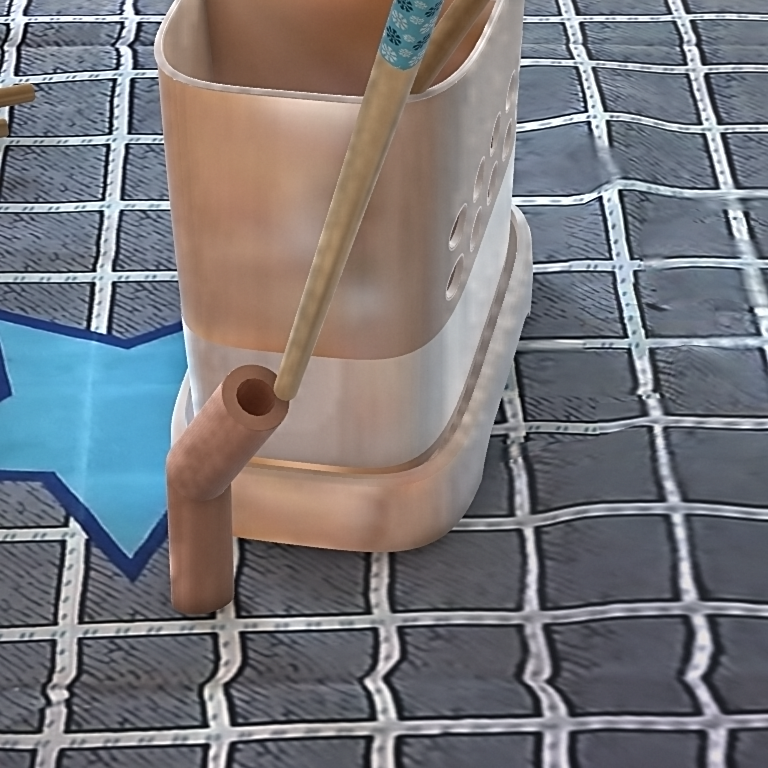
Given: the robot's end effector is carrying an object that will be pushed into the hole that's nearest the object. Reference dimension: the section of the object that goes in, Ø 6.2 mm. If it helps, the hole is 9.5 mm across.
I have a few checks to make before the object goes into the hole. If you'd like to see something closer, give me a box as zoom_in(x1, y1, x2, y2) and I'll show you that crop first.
zoom_in(220, 330, 370, 480)
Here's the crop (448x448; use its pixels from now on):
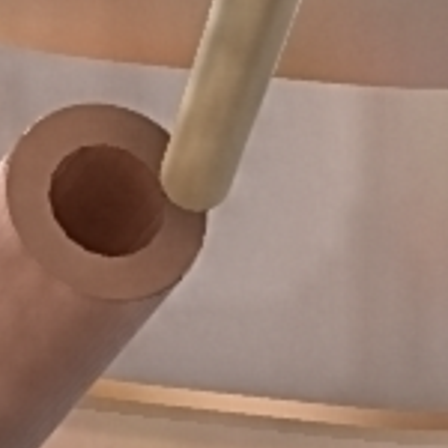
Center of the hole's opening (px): (107, 200)
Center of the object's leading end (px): (194, 182)
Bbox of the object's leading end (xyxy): [158, 149, 230, 216]
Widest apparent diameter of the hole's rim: 122 px
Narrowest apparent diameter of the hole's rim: 105 px
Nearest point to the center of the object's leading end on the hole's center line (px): (110, 196)
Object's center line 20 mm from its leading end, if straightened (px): (276, 83)
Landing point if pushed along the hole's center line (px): (190, 187)
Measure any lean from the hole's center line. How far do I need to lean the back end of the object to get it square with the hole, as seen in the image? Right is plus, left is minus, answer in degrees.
10.5°
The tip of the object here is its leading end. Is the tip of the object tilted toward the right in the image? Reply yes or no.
yes
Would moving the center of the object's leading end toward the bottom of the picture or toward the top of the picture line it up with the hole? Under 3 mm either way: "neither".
neither
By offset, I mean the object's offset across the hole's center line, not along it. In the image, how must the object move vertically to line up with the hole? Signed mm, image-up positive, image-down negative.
-2 mm
